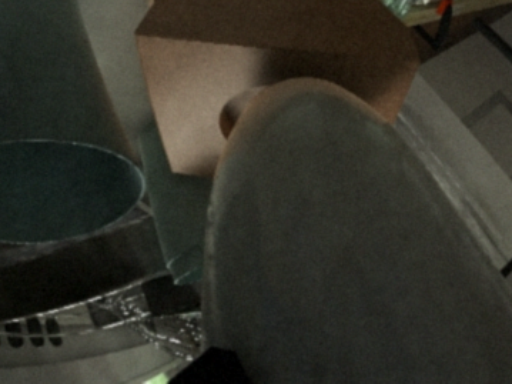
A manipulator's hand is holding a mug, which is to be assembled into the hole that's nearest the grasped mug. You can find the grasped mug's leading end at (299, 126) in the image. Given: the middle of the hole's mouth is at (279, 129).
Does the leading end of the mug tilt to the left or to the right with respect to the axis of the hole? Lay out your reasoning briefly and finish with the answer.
Leading end at (299, 126)
50 mm back along its center line: (318, 199)
If it were straight, that would be at (299, 212)
The difference has a component of 17.7 px to the right
At about 2.35 px/mm, that's 17.7 / 2.35 = 7.5 mm
Its rear end leans asin(7.5 / 50) = 9° that way, so its leading end points to the left
Final answer: left
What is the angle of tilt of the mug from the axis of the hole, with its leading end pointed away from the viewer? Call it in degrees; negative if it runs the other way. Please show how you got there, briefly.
If it were straight, the mug would be seen about 51° from end-on
It's seen about 40° from end-on
Its rear end leans 51 - 40 = 11° toward the viewer, so its leading end points away from the viewer
Final answer: 11
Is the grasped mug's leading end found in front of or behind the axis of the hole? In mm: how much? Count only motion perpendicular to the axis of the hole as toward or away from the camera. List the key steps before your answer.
Leading end at (299, 126), hole at (279, 129)
Gap along the axis ≈ 11.4 mm
Pushed straight in, it lands at (299, 110)
Its miss has a component of 20.0 px toward the viewer
Scale that way ≈ 1.13 px/mm
Offset = 20.0 / 1.13 = 17.7 mm
Final answer: 17.7 mm in front
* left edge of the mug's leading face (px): (240, 128)
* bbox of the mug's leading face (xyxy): [240, 75, 355, 167]
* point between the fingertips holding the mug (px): (231, 368)
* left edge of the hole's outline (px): (219, 125)
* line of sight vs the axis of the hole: 51 deg
